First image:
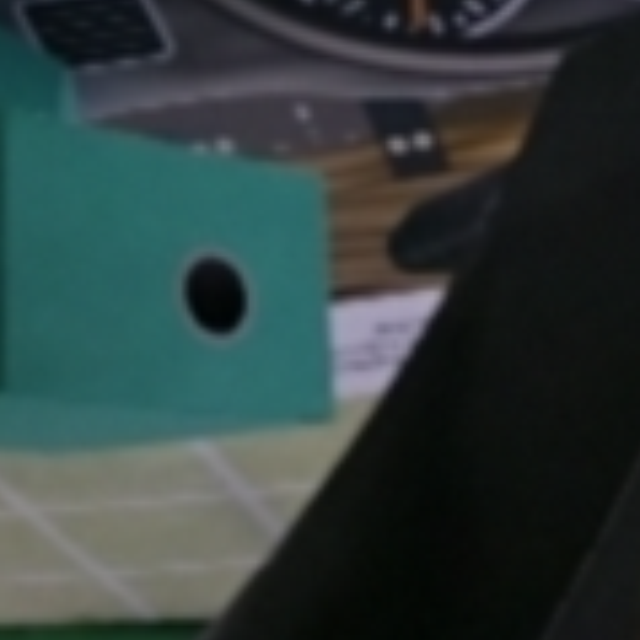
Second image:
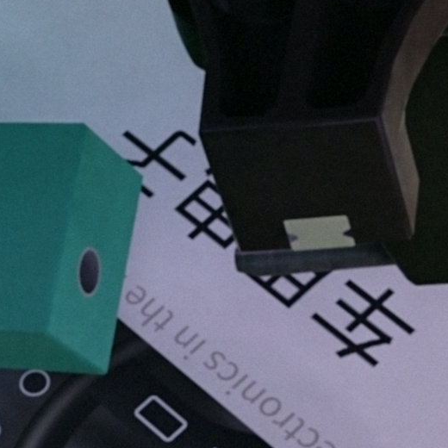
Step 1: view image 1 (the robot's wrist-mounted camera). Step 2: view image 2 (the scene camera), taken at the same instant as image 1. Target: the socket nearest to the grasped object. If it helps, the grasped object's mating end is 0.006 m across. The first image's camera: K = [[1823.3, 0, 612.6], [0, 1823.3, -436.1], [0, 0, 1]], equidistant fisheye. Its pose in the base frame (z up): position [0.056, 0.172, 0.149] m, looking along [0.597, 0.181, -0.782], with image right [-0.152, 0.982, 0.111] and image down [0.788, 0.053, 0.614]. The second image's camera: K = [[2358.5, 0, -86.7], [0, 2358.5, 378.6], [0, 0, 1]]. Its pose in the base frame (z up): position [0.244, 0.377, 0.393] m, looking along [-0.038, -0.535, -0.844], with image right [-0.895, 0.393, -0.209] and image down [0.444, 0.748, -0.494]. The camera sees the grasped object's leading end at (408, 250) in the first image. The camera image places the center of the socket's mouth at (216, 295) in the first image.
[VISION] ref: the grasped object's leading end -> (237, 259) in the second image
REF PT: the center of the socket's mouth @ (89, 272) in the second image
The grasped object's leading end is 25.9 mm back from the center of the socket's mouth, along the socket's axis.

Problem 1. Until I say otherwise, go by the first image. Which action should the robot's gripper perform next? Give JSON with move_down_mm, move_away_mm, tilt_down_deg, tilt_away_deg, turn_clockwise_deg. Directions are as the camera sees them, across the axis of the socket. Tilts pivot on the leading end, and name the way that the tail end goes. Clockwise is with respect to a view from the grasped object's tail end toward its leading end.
{"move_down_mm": 0.3, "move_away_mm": 2.9, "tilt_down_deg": 7, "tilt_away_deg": 7, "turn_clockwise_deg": 0}
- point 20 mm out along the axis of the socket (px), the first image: (380, 260)
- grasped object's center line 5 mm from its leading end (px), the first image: (448, 232)
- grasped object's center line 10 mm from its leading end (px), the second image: (299, 254)
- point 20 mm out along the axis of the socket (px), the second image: (201, 276)
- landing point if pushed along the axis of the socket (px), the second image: (91, 254)
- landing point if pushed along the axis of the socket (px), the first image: (190, 298)
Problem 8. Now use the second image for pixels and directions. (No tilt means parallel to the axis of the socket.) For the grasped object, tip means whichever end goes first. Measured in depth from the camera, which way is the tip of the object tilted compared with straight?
Toward the camera
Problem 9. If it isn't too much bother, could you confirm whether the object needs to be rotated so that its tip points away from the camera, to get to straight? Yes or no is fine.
Yes
